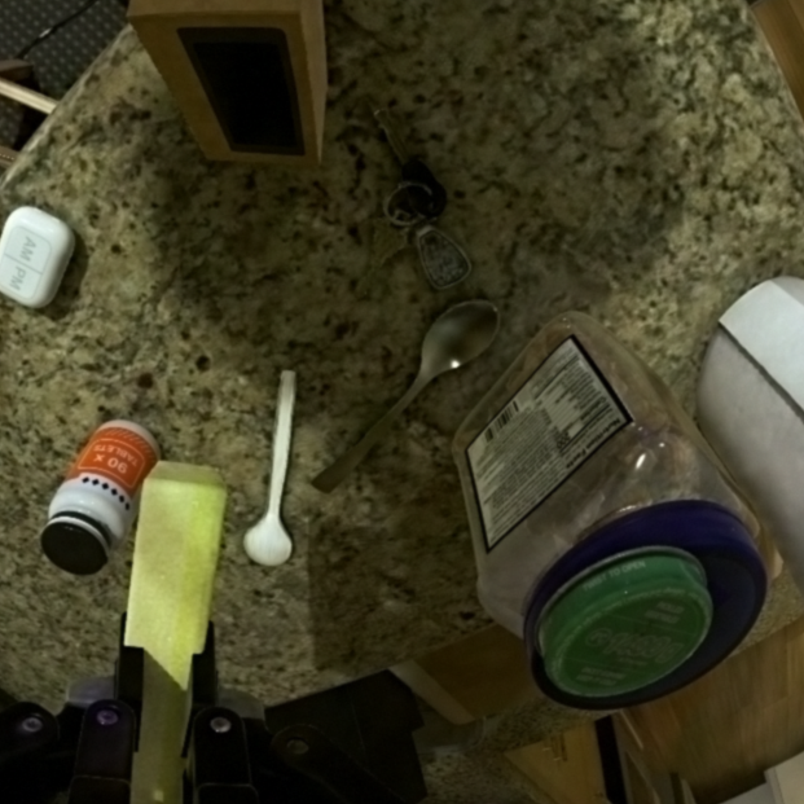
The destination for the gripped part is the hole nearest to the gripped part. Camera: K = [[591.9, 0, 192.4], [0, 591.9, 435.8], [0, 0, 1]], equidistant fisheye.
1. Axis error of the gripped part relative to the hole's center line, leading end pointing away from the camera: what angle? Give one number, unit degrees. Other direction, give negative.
1.1
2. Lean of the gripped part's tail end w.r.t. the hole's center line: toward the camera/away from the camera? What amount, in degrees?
toward, 1.1°
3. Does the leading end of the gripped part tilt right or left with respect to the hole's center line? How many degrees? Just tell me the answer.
left, 0.8°
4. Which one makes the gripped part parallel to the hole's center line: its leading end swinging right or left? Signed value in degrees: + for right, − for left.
0.8
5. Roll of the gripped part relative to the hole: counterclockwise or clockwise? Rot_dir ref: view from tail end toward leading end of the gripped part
clockwise
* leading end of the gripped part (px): (187, 469)
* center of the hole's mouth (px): (253, 100)
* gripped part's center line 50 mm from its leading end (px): (168, 623)
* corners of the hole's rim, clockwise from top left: (191, 42), (278, 42), (298, 147), (234, 144)
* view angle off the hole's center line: 59.8°
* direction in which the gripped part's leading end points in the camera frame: [0.12, -0.99, -0.03]
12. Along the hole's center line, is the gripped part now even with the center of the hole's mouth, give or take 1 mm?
no
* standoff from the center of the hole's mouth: 125.8 mm
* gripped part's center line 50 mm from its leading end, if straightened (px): (166, 621)
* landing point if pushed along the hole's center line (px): (238, 96)
